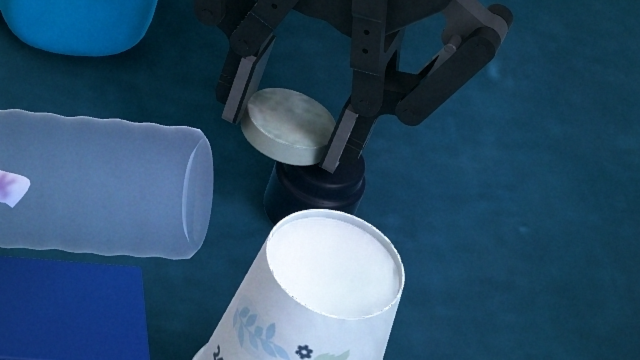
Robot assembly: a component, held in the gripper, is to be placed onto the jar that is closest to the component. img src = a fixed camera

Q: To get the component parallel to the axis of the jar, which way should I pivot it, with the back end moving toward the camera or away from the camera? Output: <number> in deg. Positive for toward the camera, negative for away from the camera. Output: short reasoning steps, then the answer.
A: Bottom at (285, 135)
10 mm back along its center line: (292, 117)
If it were straight, that would be at (291, 119)
The difference has a component of 2.3 px away from the camera
At about 1.6 px/mm, that's 2.3 / 1.6 = 1.4 mm
Its back end leans asin(1.4 / 10) = 8° that way, so its bottom points toward the camera
So: 8
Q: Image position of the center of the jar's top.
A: (327, 157)
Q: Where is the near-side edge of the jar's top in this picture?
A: (318, 183)
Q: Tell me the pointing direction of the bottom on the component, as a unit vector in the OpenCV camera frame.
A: [-0.32, 0.75, 0.58]
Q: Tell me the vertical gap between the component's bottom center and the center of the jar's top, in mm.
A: 5.1
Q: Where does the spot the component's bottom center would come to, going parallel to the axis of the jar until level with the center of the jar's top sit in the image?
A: (282, 143)
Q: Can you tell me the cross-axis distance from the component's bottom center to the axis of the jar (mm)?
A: 20.2
